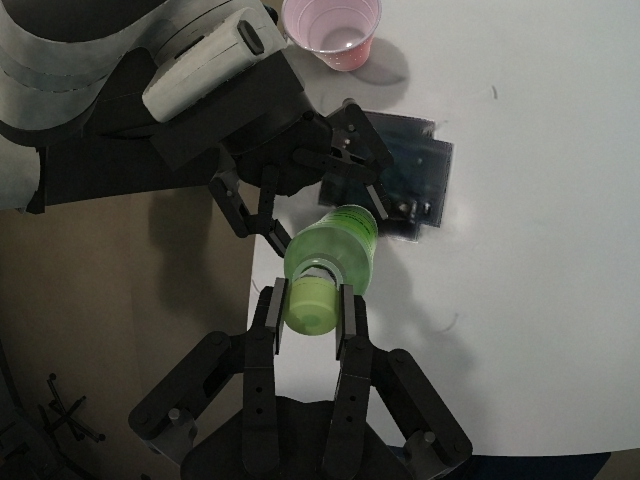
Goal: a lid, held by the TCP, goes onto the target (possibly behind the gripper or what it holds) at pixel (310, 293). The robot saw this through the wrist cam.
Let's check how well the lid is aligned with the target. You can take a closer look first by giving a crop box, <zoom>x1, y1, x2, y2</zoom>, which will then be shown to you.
<zoom>260, 240, 360, 340</zoom>
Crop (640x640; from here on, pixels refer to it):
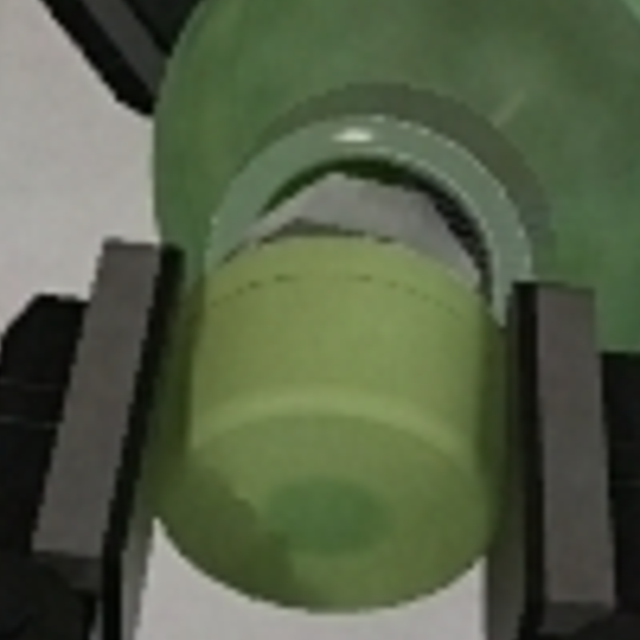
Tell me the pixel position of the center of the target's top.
(325, 342)
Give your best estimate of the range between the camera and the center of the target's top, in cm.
19.4 cm
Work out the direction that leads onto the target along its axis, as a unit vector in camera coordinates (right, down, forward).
[0.20, -0.20, 0.96]
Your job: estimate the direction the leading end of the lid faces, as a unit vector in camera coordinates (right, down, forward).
[0.04, -0.60, 0.80]
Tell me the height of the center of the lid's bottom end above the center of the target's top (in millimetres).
8.3 mm
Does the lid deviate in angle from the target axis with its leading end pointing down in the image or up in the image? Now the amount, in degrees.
Up, 26 deg
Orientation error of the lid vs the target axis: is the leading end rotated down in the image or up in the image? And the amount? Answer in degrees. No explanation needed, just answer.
Up, 26 deg
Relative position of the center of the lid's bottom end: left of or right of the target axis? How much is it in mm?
Right, 3.0 mm
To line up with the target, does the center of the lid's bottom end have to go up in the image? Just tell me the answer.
No
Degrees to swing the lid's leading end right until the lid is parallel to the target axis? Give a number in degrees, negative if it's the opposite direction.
8
